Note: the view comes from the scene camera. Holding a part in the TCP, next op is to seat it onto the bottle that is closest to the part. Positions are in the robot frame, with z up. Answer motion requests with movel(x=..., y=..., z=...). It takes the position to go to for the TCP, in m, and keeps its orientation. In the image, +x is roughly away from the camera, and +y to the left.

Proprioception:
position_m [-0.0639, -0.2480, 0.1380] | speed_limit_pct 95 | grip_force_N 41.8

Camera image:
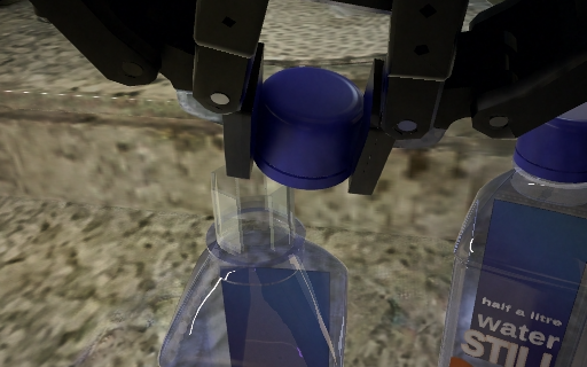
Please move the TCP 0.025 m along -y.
movel(x=-0.0639, y=-0.2730, z=0.1380)
